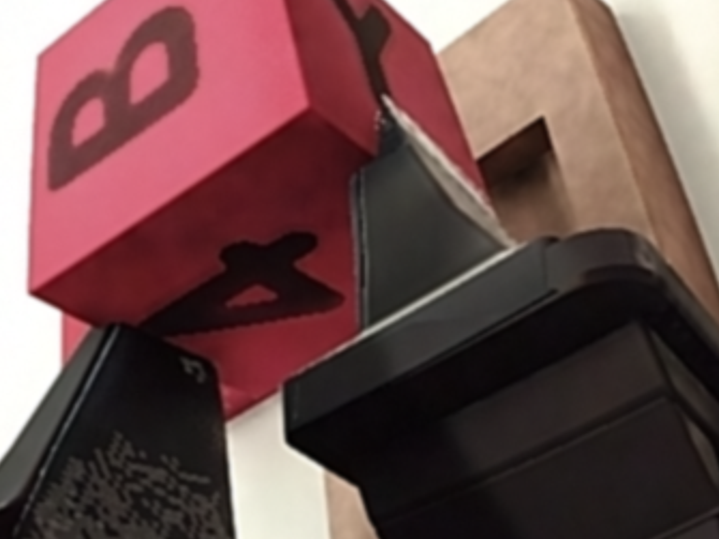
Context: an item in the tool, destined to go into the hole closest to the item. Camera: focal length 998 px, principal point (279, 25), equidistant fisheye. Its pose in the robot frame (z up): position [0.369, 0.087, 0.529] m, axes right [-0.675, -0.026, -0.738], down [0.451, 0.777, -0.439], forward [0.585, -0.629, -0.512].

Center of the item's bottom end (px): (349, 216)
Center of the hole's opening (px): (463, 294)
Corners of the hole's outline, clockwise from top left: (347, 241), (543, 113), (616, 361), (377, 471)
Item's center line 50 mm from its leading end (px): (142, 74)
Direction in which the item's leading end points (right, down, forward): [0.64, 0.52, 0.57]
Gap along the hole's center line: 35.4 mm
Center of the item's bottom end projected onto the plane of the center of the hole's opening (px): (473, 274)

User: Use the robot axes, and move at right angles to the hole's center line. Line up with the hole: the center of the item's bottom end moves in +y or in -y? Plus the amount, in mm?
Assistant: +y, 3.6 mm

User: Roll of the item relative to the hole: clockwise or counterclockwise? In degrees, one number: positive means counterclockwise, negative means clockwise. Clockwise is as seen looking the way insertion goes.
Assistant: 6

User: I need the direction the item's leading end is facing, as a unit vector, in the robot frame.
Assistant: [0.14, 0.03, -0.99]

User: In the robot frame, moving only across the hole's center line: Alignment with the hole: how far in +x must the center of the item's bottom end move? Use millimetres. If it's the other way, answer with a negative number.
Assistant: 2.8

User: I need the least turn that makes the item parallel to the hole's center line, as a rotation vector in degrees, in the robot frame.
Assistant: [-2, 8, 0]

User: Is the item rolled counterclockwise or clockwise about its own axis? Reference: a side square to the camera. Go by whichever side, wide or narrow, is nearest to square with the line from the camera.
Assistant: Clockwise

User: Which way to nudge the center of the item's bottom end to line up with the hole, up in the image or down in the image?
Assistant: Down

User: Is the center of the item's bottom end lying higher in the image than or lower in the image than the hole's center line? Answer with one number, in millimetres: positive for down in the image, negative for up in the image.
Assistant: -4.6

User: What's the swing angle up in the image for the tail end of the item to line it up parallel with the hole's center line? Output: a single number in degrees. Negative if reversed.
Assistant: -6

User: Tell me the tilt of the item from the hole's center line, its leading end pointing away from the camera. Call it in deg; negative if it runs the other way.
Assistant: 5

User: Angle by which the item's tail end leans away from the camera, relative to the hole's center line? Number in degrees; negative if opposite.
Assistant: -5
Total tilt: 8°
